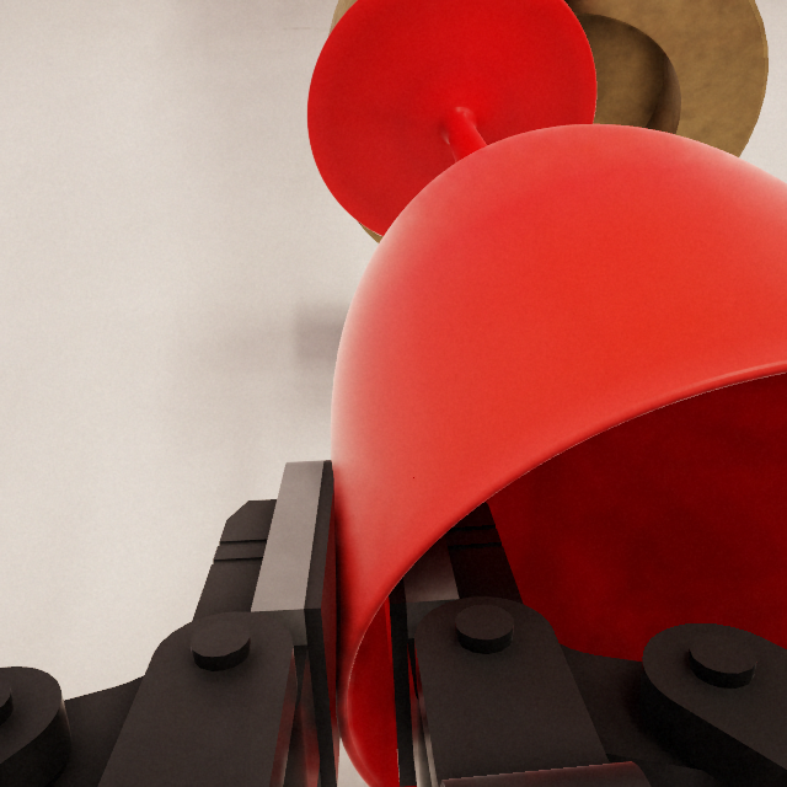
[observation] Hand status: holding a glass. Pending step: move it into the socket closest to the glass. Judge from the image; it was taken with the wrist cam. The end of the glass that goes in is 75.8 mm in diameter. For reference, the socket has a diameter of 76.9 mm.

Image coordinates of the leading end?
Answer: [452, 115]
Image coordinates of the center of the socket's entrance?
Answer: [545, 139]
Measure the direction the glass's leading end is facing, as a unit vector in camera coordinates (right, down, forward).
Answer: [-0.12, -0.61, 0.78]
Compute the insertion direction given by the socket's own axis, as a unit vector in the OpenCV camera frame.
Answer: [-0.08, -0.81, 0.58]
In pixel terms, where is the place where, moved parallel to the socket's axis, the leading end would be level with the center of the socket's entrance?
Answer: [447, 88]
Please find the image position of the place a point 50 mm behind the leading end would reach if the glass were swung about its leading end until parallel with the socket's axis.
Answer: [478, 253]
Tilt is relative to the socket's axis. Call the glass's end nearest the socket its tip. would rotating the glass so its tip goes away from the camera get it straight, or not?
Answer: no
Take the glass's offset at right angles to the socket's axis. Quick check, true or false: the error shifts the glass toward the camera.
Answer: True
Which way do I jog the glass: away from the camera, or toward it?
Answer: away
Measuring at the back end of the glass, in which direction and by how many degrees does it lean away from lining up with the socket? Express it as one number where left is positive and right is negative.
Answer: -7.4°
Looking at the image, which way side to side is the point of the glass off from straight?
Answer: Left
